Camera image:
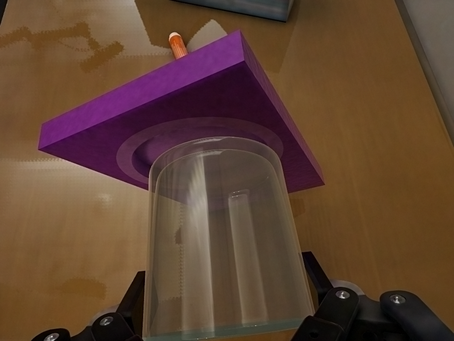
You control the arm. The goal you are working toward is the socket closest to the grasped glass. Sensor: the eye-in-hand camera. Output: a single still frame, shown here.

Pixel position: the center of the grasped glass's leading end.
[215, 168]
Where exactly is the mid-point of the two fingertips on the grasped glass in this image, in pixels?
[226, 268]
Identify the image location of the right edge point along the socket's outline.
[269, 156]
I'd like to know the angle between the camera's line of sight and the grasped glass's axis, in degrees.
63.1 degrees
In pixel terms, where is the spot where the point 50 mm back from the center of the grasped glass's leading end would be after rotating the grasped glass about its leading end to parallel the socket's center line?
[223, 252]
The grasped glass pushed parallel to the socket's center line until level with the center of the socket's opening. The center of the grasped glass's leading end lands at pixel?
[214, 161]
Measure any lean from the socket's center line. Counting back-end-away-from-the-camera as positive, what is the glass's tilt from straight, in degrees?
-3.6 degrees
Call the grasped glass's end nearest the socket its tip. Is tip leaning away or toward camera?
away
